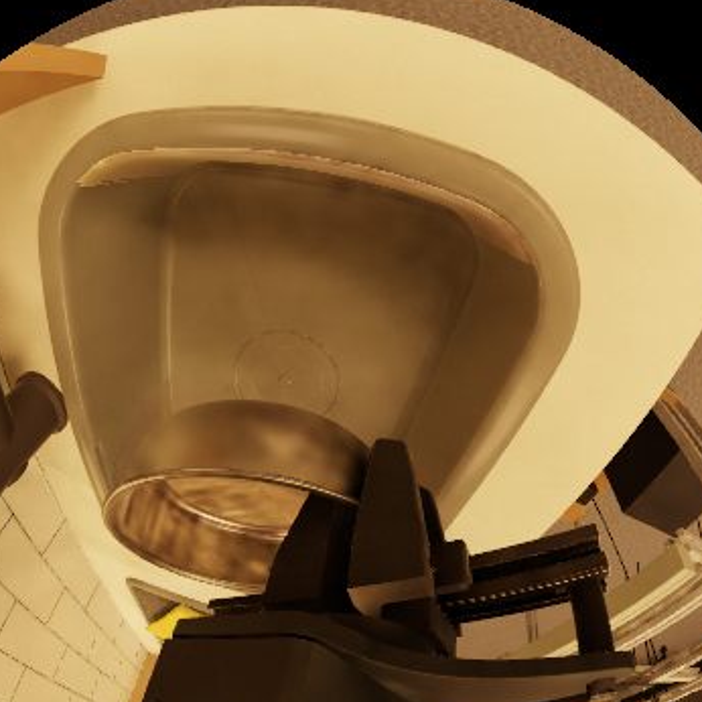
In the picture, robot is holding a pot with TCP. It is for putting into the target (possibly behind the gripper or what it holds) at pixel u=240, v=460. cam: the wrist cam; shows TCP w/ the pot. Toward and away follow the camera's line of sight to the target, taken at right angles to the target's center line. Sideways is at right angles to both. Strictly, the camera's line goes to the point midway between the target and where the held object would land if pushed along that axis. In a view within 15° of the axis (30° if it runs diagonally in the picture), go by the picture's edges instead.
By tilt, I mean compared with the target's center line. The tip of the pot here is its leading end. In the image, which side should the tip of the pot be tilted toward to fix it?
Right
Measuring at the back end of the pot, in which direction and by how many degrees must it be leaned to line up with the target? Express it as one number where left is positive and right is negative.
+12.3°
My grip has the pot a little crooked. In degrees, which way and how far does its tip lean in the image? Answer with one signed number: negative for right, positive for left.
12.3°
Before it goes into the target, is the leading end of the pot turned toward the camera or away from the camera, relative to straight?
toward
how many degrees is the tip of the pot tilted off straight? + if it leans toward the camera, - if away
+8.9°
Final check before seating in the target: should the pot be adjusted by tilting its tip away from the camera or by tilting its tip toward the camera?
It should be adjusted by tilting its tip 8.9° away from the camera.
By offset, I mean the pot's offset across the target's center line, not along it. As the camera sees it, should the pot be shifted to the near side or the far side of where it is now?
the far side
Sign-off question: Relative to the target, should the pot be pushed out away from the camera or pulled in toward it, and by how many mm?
Out away from the camera, 7.6 mm
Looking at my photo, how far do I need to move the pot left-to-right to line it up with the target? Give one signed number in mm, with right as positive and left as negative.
-9.9 mm
